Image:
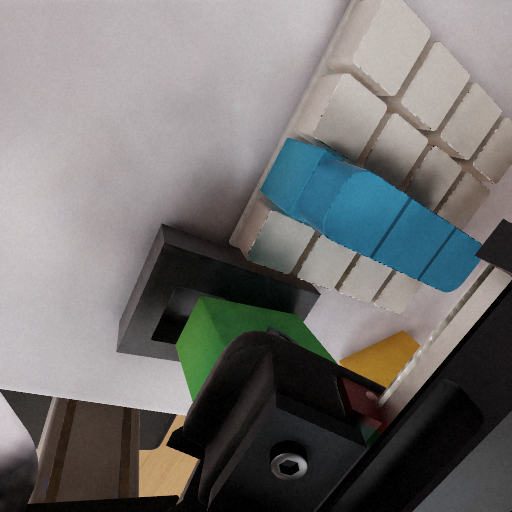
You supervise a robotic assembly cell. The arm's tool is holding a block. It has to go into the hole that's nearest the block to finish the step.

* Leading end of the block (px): (241, 328)
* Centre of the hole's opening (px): (222, 326)
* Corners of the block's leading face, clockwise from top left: (200, 295), (297, 314), (272, 354), (174, 345)
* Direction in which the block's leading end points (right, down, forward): [-0.41, -0.47, 0.78]
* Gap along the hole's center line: 7 mm
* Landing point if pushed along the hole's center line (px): (237, 319)
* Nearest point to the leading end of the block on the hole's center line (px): (225, 335)
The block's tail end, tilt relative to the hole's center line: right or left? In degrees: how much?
Right, 5.4°
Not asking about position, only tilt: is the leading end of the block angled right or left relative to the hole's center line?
Left
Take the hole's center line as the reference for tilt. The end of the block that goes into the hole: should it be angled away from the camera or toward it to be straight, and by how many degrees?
Away from the camera, 4.7°
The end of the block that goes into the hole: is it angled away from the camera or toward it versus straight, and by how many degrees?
Toward the camera, 4.7°
